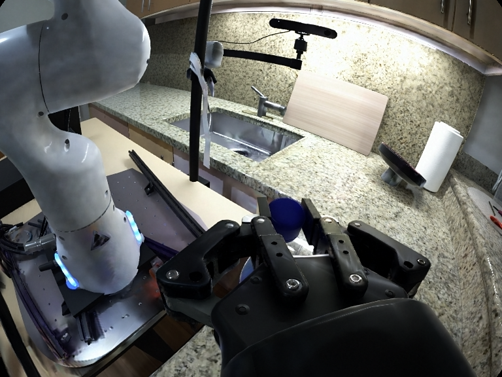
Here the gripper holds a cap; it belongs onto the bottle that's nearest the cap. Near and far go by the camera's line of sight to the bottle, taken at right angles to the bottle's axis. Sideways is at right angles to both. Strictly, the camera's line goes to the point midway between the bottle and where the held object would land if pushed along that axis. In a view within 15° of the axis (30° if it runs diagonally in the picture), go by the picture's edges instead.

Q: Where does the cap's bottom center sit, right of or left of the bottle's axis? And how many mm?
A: Left, 10 mm
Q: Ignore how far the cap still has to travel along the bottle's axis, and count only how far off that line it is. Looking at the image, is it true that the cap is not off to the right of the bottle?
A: Yes
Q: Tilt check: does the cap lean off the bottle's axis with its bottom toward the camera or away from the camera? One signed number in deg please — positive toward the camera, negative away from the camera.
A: -12
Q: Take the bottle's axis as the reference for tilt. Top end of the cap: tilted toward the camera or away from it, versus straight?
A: Toward
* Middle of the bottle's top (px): (288, 243)
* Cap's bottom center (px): (282, 227)
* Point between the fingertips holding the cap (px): (282, 208)
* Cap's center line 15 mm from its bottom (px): (285, 216)
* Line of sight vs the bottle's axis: 43°
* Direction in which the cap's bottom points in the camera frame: [-0.04, 0.69, 0.73]
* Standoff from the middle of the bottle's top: 14 mm
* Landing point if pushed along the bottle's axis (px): (278, 238)
